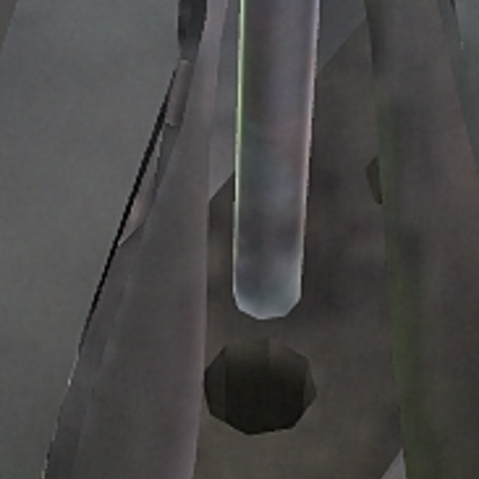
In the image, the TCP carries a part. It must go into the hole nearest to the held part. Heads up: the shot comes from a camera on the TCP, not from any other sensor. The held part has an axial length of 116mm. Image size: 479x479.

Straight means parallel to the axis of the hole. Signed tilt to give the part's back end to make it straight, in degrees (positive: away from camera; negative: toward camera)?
-7°
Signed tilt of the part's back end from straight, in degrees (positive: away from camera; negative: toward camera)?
+7°
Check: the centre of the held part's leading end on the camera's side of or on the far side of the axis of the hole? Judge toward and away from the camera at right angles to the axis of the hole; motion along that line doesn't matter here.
Far side
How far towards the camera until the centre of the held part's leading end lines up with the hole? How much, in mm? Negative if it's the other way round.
6.8
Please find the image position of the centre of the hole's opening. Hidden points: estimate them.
[258, 385]
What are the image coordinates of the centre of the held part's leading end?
[266, 294]
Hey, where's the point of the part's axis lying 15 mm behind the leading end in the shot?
[273, 141]
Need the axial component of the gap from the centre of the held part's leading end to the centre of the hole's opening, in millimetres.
1.3
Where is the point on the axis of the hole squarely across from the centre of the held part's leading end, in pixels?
[259, 375]
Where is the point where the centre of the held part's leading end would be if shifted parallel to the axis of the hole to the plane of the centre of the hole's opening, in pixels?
[265, 304]
